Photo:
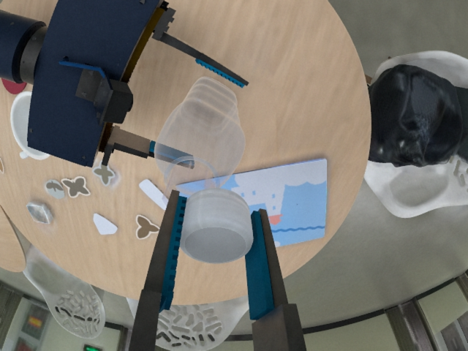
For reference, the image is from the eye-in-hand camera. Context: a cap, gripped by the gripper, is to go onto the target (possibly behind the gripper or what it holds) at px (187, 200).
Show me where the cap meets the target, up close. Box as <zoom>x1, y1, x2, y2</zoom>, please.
<zoom>140, 80, 320, 260</zoom>
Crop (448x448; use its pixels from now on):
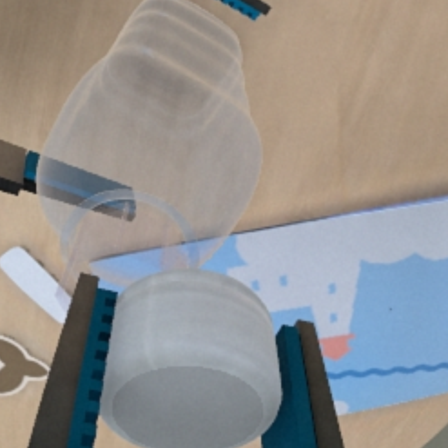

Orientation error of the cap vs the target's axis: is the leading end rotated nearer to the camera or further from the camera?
Nearer

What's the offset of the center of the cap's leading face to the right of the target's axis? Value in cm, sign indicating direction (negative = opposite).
1.49

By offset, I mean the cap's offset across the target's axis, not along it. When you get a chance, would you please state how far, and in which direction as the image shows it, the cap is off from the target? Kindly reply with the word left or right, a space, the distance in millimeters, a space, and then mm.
right 14.9 mm
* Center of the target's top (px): [118, 300]
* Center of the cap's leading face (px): [189, 325]
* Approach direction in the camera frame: [-0.04, -0.54, 0.84]
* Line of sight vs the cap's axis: 45°
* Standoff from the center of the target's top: 0.76 cm
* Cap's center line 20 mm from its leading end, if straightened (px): [187, 402]
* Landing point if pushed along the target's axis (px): [189, 301]
